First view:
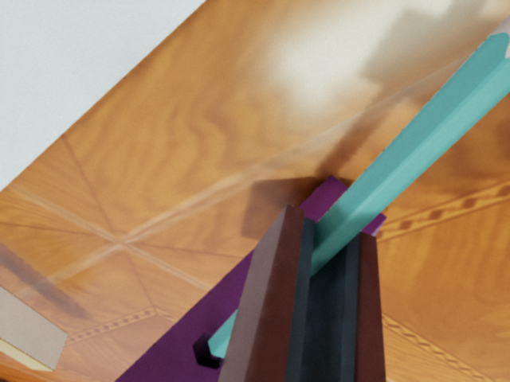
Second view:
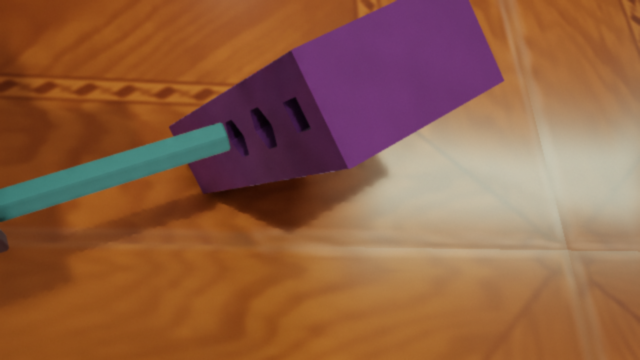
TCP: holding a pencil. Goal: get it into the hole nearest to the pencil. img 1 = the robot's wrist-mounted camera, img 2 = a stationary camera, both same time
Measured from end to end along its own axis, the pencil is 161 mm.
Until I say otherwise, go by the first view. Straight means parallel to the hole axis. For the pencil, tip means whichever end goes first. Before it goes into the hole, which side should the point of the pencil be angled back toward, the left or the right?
It should be angled back toward the right.
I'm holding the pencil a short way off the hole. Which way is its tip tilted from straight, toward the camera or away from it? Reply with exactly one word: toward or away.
toward
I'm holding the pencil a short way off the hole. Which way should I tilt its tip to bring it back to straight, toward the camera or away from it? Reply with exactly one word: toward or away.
away
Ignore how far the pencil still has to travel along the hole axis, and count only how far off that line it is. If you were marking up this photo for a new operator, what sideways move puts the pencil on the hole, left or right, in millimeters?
Left, 2.5 mm
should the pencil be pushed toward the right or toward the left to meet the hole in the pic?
toward the left
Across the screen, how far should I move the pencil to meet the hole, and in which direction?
2.5 mm to the left
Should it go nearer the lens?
No
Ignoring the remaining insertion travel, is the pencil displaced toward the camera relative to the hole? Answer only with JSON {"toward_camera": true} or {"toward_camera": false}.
{"toward_camera": true}
